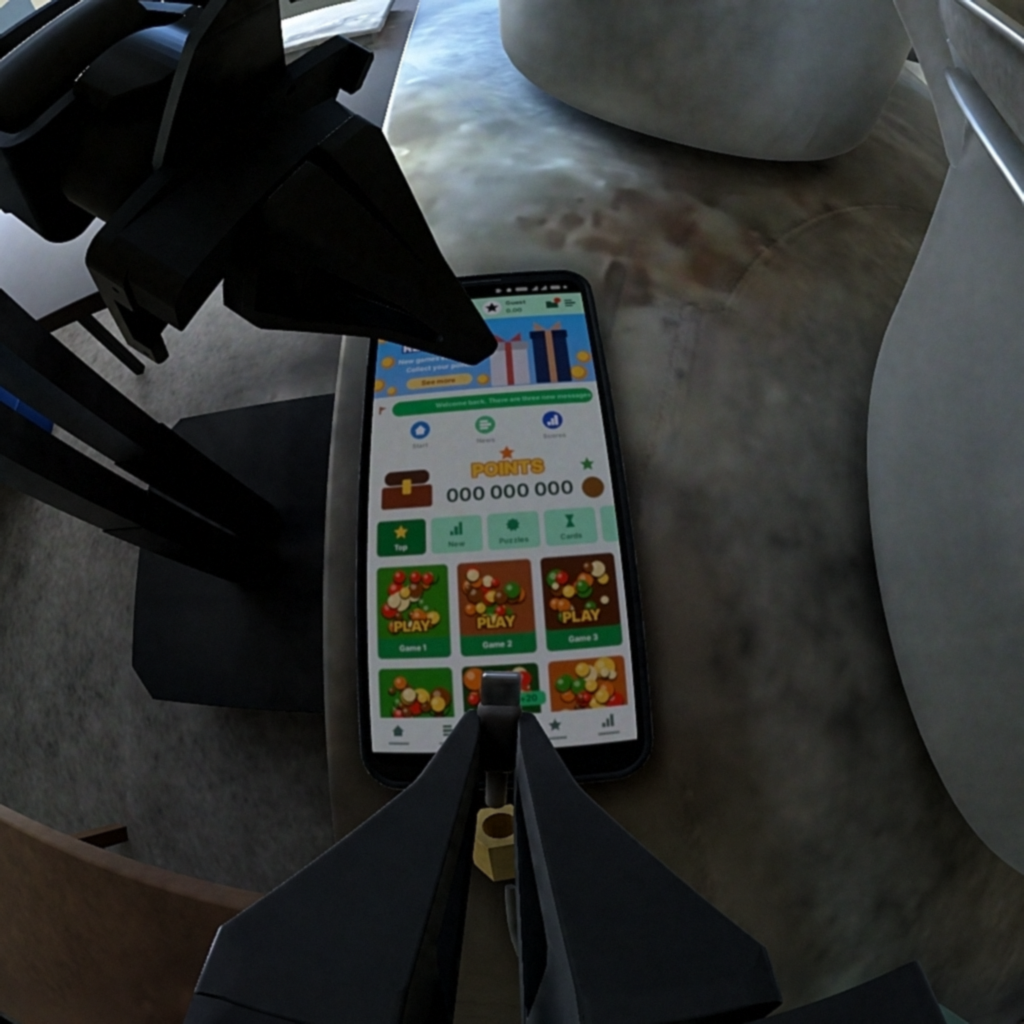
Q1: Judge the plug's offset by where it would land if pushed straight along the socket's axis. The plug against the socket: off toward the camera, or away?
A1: away
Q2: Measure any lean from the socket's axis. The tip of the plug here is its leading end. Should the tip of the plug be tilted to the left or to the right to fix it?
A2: The tip should be tilted to the right.
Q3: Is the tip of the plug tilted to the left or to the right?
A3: The tip is tilted to the left.
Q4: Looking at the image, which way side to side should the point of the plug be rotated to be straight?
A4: Right
